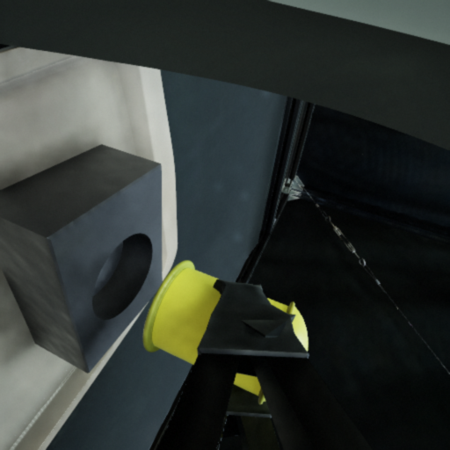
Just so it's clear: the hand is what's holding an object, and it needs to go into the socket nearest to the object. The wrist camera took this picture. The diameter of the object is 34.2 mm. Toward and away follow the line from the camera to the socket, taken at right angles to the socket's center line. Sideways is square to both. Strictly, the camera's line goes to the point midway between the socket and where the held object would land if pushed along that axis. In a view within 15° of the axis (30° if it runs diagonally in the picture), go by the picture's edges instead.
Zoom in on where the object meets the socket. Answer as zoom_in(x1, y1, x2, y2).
zoom_in(30, 160, 220, 350)
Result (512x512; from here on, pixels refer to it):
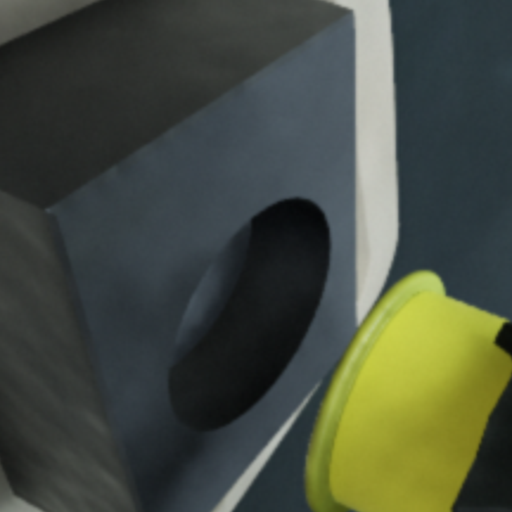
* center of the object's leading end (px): [377, 388]
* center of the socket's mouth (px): [259, 313]
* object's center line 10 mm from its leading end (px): [443, 417]
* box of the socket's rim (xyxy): [168, 197, 330, 431]
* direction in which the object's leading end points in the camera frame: [-0.91, -0.31, 0.26]
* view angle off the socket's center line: 62.4 degrees
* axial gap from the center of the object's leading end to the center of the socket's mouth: 21 mm
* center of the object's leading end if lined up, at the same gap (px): [387, 370]
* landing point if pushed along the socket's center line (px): [249, 329]
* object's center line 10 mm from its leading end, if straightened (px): [443, 418]

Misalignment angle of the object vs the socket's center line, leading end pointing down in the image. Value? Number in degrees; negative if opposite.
1.1
